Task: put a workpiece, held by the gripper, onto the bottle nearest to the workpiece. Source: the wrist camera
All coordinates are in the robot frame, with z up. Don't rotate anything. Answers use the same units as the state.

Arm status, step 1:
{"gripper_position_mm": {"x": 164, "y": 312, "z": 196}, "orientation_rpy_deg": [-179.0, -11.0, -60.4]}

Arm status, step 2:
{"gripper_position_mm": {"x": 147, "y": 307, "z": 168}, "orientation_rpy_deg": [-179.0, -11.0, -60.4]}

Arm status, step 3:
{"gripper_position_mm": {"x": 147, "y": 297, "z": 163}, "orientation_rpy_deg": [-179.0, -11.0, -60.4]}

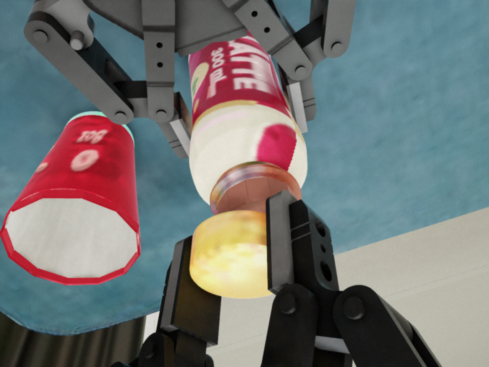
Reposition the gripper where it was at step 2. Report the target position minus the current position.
{"x": 0, "y": 10, "z": 5}
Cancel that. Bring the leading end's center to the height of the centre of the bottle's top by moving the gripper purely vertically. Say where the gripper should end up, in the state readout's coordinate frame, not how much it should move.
{"x": 147, "y": 297, "z": 158}
